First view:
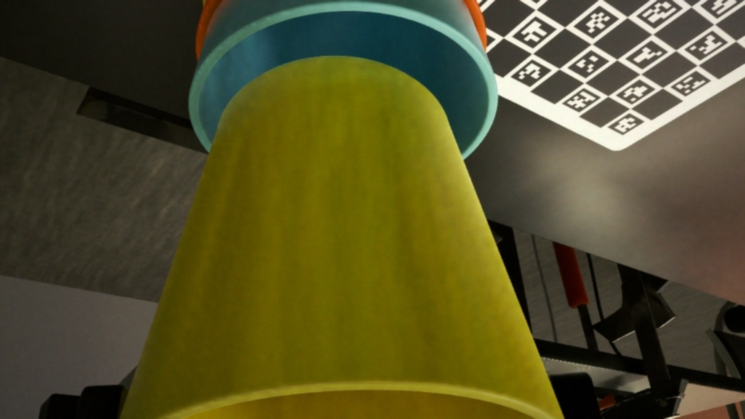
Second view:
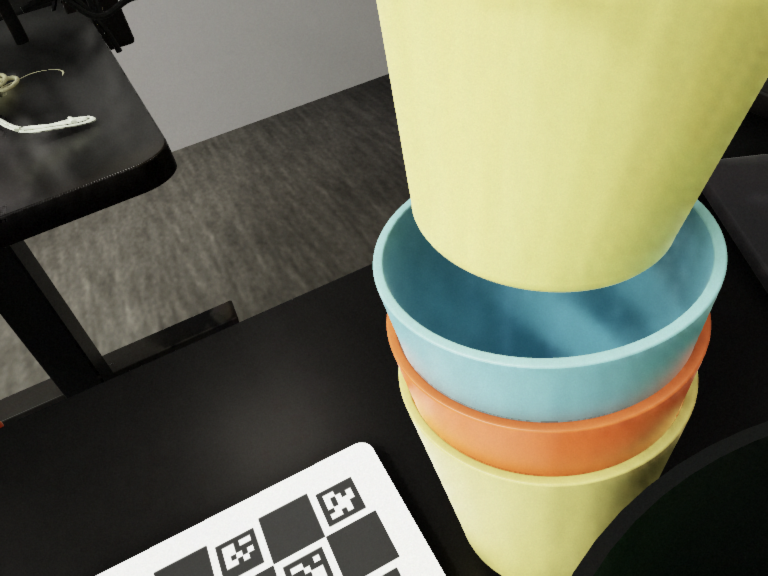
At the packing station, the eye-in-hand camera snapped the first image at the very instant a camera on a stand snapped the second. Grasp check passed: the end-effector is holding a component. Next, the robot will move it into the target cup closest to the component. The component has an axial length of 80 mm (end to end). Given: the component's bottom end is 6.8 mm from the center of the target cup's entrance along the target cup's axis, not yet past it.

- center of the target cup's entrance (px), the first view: [345, 121]
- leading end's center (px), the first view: [334, 145]
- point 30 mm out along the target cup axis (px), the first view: [351, 223]
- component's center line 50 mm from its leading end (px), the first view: [339, 321]
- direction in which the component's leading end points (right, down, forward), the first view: [-0.06, -0.78, 0.62]
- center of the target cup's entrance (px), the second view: [537, 239]
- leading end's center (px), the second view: [538, 207]
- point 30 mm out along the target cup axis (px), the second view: [536, 120]
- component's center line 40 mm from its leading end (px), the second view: [568, 30]
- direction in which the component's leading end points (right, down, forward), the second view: [0.04, 0.71, 0.70]
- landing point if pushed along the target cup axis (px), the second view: [539, 231]
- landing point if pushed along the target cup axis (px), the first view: [333, 123]
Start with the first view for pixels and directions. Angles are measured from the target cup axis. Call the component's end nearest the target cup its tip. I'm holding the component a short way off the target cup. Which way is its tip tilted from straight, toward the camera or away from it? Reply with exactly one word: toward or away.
away
